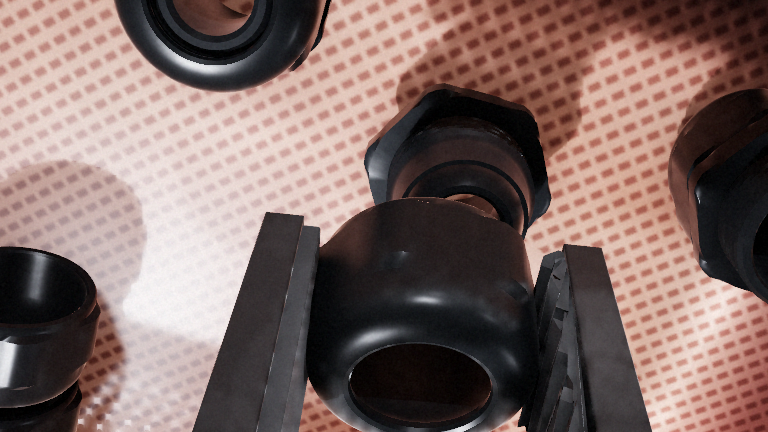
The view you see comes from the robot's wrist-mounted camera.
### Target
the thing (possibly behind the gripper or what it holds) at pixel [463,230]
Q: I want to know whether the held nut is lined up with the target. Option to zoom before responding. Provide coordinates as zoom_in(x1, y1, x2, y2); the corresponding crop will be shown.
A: zoom_in(290, 120, 600, 430)
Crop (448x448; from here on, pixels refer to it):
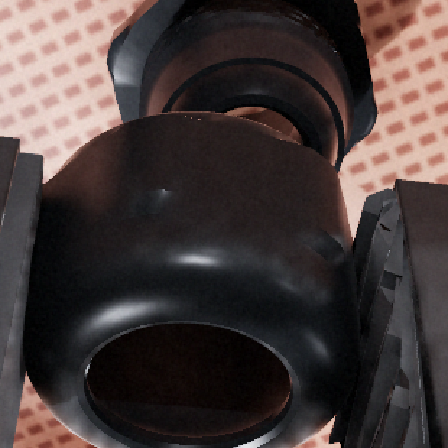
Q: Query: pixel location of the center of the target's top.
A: [250, 160]
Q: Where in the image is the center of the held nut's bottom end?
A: [195, 223]
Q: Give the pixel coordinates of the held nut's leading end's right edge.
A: [347, 220]
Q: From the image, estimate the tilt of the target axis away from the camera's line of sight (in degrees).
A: 26 degrees
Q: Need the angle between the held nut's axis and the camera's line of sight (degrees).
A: 45 degrees
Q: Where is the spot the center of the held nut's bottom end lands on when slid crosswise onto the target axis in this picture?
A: [257, 223]
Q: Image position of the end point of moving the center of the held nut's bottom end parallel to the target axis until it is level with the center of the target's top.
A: [194, 159]
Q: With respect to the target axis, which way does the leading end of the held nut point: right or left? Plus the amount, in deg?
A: right, 3 degrees
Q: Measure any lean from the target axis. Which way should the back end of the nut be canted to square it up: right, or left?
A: It should be canted right.
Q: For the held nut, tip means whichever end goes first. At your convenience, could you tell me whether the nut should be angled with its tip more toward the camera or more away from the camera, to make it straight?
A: Away
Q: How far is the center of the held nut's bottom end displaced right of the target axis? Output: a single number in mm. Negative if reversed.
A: -7.9
